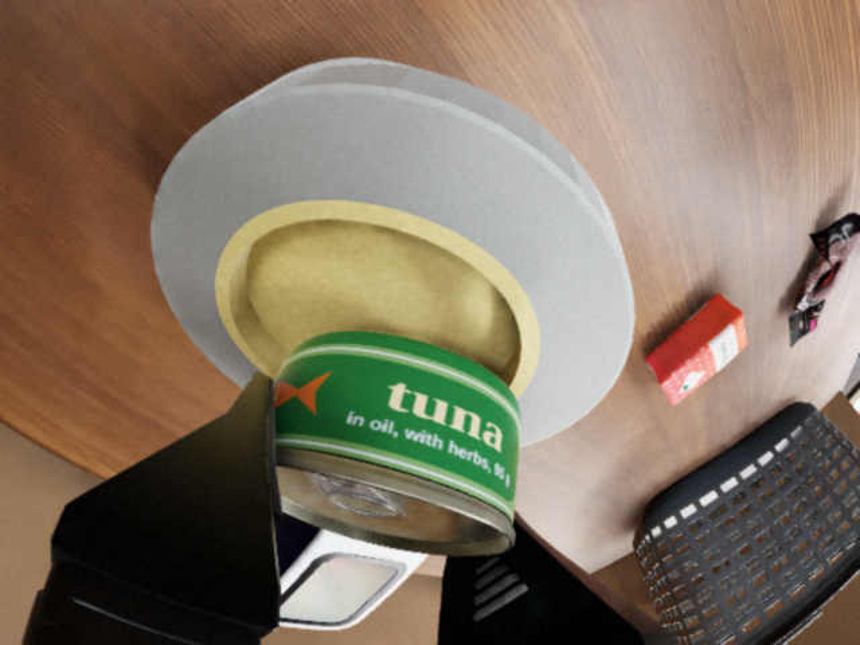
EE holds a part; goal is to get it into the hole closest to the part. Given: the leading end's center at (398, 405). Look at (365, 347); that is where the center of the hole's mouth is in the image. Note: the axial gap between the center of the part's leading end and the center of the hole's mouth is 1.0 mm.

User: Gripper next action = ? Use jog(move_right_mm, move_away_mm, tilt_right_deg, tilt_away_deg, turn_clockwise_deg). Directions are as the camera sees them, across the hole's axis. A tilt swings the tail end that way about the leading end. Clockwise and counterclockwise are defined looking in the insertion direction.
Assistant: jog(-13.0, -22.1, 1, -2, 0)
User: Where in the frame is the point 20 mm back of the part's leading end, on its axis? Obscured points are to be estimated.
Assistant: (381, 467)
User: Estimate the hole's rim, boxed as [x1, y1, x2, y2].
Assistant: [229, 219, 520, 425]
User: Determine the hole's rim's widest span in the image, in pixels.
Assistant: 301
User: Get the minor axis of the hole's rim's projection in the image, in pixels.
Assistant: 189
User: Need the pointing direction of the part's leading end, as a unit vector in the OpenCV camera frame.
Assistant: [0.19, -0.74, 0.64]
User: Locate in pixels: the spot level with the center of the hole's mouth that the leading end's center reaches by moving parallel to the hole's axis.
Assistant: (399, 402)
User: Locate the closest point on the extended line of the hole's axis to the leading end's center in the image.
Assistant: (364, 351)
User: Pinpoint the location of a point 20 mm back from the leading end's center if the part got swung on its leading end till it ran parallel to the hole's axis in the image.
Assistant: (382, 466)
